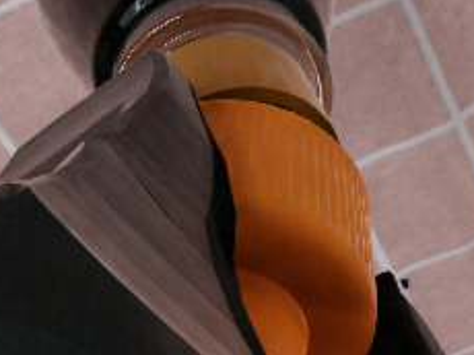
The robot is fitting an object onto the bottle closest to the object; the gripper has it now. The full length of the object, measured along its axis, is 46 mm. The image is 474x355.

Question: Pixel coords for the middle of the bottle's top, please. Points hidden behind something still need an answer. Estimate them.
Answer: (241, 177)
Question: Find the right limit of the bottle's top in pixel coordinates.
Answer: (342, 150)
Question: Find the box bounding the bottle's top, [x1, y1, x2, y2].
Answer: [138, 87, 342, 258]
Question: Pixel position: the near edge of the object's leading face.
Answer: (199, 99)
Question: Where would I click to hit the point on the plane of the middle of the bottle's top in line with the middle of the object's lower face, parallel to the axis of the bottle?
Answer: (215, 162)
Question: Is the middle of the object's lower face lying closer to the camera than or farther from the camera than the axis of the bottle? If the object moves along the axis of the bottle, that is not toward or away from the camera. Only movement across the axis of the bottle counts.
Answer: closer
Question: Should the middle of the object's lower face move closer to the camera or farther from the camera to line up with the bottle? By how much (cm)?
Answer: 0.3 cm farther
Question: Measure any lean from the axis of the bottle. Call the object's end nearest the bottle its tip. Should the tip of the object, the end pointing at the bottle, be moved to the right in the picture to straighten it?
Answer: No
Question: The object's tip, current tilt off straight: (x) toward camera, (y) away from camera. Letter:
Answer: y
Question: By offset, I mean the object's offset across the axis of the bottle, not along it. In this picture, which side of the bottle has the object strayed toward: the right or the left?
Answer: It has strayed toward the left.
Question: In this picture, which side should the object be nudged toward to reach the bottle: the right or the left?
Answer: It should be nudged toward the right.
